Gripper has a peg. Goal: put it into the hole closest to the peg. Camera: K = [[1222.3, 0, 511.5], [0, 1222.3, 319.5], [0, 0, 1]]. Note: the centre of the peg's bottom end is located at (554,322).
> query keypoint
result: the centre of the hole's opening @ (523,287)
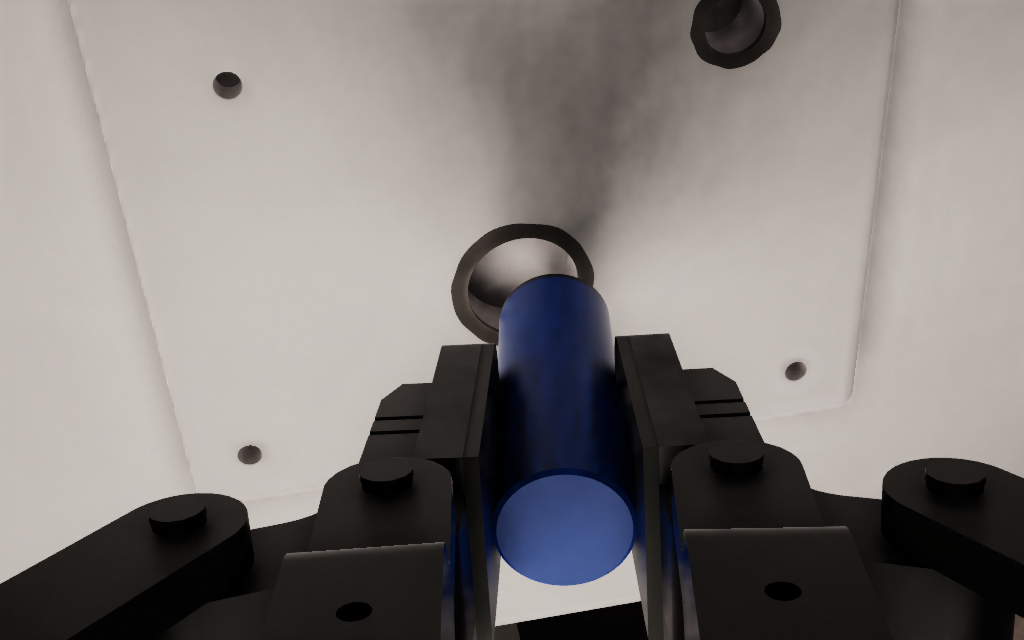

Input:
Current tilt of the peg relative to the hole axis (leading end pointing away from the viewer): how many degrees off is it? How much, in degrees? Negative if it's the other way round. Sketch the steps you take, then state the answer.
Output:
If it were straight, the peg would be seen about 35° from end-on
It's seen about 28° from end-on
Its rear end leans 35 - 28 = 7° toward the viewer, so its leading end points away from the viewer
=> 7

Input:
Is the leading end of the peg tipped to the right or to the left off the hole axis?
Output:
right
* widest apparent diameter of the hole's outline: 113 px
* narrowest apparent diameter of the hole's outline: 95 px
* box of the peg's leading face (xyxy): [499, 272, 609, 369]
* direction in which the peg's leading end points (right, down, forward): [0.01, -0.46, 0.89]
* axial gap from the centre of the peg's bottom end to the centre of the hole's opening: 10.7 mm
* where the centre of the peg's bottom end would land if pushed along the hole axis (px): (540,284)
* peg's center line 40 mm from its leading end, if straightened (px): (623,503)
